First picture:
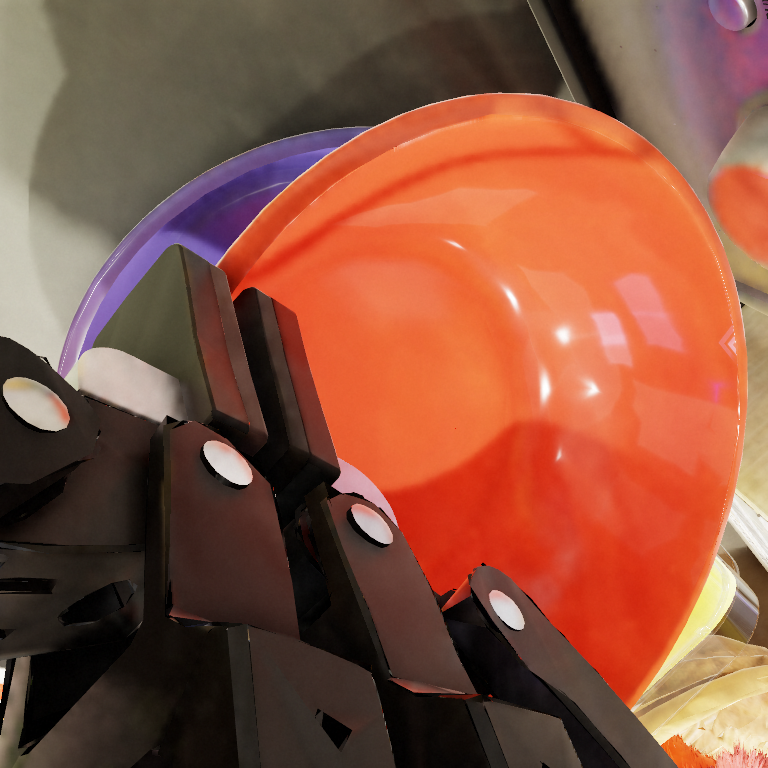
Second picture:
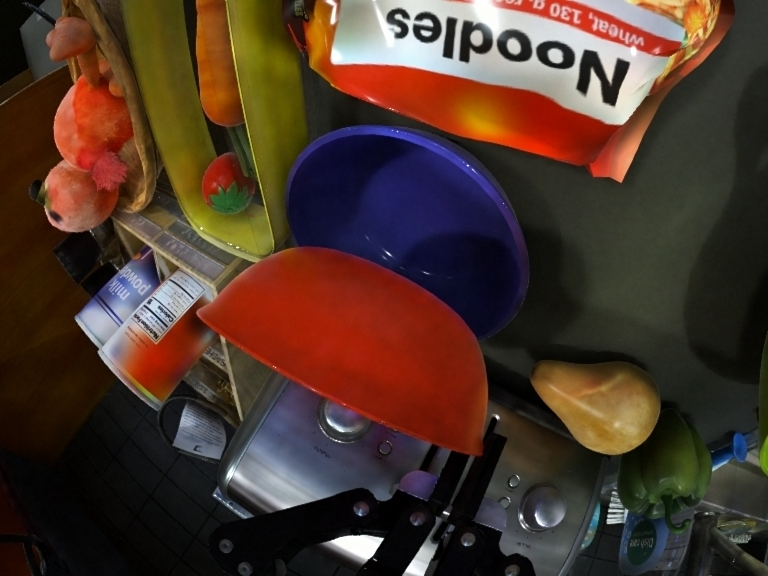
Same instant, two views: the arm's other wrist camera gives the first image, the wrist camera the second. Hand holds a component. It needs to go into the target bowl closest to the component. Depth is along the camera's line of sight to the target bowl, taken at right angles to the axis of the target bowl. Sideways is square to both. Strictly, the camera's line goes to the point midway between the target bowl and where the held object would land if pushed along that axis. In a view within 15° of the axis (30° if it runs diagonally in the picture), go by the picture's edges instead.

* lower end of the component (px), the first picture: (370, 435)
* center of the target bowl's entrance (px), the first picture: (350, 408)
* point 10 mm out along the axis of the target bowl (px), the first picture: (362, 429)
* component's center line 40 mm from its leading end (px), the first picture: (483, 491)
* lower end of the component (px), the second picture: (382, 298)
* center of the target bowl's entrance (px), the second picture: (390, 258)
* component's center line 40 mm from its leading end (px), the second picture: (344, 374)
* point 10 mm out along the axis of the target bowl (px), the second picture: (381, 270)
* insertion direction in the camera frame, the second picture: [0.46, -0.67, 0.58]
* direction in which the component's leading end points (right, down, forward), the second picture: [0.43, -0.86, 0.28]
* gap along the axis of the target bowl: 23 mm
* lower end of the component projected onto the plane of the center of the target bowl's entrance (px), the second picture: (402, 267)
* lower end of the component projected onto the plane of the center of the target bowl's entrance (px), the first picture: (340, 384)
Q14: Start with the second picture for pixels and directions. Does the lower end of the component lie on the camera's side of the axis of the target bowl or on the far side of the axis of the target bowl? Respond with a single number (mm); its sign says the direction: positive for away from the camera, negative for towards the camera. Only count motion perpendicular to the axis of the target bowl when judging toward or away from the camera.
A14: +1
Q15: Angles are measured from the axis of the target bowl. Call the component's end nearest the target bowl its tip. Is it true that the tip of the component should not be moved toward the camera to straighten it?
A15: Yes
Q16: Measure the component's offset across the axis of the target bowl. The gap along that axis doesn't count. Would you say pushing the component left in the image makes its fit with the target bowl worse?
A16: No
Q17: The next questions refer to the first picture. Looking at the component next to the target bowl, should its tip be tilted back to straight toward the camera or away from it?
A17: Its tip should be tilted back toward the camera.
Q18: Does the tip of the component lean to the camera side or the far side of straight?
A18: It leans to the far side, by 8°.
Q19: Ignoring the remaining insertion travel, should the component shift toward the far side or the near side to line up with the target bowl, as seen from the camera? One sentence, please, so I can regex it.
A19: It should shift toward the far side.
